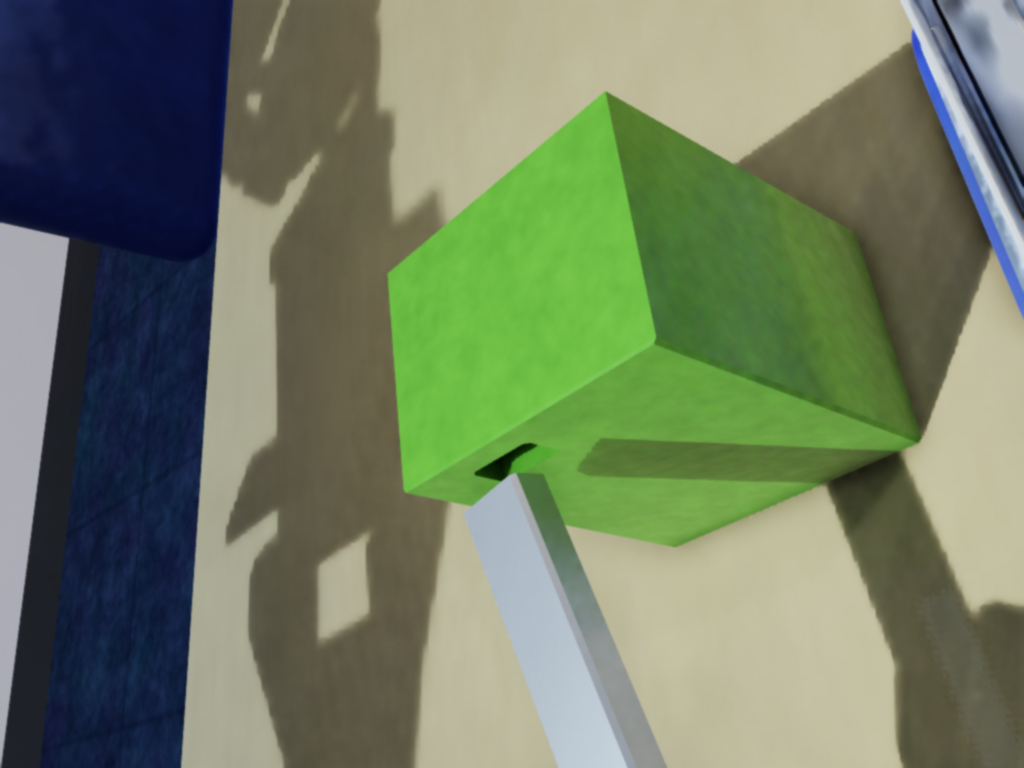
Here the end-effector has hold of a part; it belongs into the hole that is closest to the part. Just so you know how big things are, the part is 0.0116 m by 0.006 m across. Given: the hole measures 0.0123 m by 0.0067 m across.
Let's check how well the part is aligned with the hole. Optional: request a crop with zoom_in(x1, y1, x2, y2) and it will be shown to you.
zoom_in(200, 208, 760, 768)
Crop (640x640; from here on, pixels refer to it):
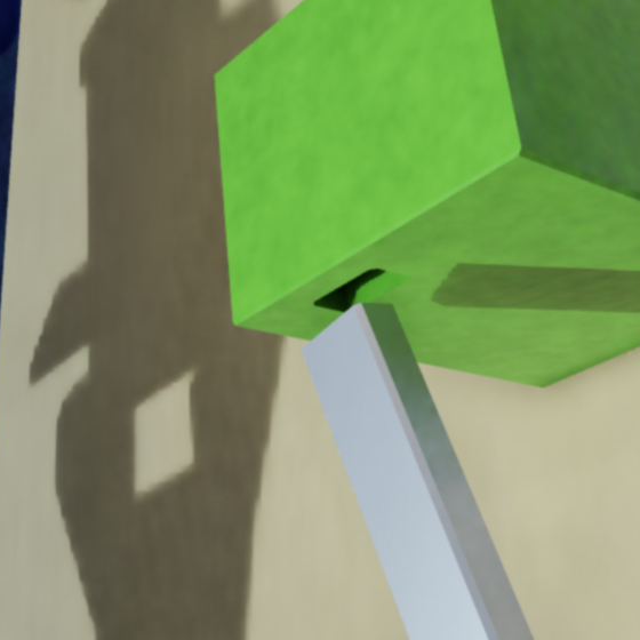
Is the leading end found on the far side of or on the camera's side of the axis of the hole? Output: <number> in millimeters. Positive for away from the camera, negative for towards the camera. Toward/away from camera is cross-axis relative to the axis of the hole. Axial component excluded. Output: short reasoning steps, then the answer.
Leading end at [344, 328], hole at [360, 291]
Gap along the axis ≈ 6.6 mm
Pushed straight in, it lands at [338, 278]
Its miss has a component of 15.8 px towards the camera
Scale that way ≈ 3.24 px/mm
Offset = 15.8 / 3.24 = 4.9 mm
=> -4.9
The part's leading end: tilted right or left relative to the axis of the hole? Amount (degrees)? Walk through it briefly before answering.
Leading end at [344, 328]
30 mm back along its center line: [439, 567]
If it were straight, that would be at [375, 584]
The difference has a component of 66.1 px right
At about 9.21 px/mm, that's 66.1 / 9.21 = 7.2 mm
Its tail end leans asin(7.2 / 30) = 14° that way, so its leading end points left
=> left, 14 degrees
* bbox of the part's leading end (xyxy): [297, 302, 392, 352]
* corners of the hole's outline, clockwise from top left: [309, 304], [373, 267], [413, 277], [349, 313]
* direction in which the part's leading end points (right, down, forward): [-0.35, -0.82, 0.45]
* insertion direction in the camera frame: [-0.12, -0.88, 0.46]
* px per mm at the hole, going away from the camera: 3.2
